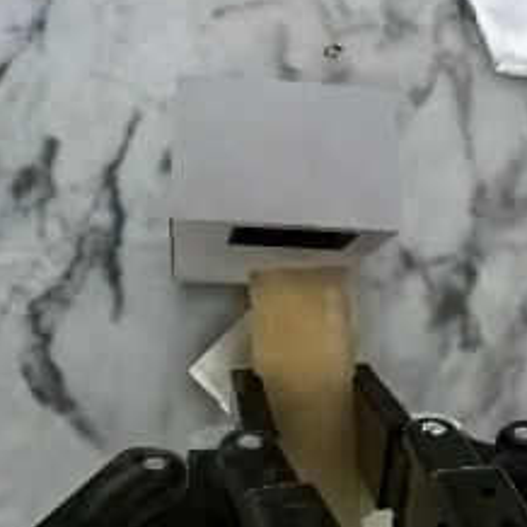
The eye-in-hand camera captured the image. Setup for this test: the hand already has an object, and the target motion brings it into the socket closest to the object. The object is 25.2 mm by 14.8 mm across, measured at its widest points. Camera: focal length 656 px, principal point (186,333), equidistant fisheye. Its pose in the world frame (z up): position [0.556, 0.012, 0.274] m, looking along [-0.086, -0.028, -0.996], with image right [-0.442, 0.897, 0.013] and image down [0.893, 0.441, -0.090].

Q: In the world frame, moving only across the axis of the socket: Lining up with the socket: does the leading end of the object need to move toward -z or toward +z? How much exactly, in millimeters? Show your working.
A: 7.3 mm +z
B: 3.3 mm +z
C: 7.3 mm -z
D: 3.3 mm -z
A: Move to the right ≈ -1.7 mm, along [-0.40, 0.90, 0.17]
Move further from the camera ≈ -7.7 mm, along [-0.07, 0.16, -0.99]
z: -1.7 × 0.17 + -7.7 × -0.99 = 7.3 mm
Final answer: A

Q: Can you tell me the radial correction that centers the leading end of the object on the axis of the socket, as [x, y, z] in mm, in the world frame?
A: [1.2, -2.8, 7.3]

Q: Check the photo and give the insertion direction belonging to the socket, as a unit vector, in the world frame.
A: [-0.91, -0.41, 0.00]

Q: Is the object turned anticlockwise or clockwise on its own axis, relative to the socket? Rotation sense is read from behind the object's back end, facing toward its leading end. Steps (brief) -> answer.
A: Across its leading end, its midline runs from (249,276) to (345,270)
Matched to the socket, that would run from (249,275) to (344,272)
So it's rolled about 9° anticlockwise
Final answer: anticlockwise

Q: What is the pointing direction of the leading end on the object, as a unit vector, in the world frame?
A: [-0.88, -0.48, -0.02]

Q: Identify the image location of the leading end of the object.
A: (297,273)

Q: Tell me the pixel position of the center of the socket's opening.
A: (291,239)

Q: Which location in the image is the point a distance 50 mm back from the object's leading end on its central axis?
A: (308,467)

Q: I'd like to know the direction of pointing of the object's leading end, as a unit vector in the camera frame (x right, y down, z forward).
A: [-0.04, -0.99, 0.11]

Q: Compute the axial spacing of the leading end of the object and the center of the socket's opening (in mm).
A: 7.3 mm

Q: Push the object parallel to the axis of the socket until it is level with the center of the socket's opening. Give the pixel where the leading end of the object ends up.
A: (297,246)
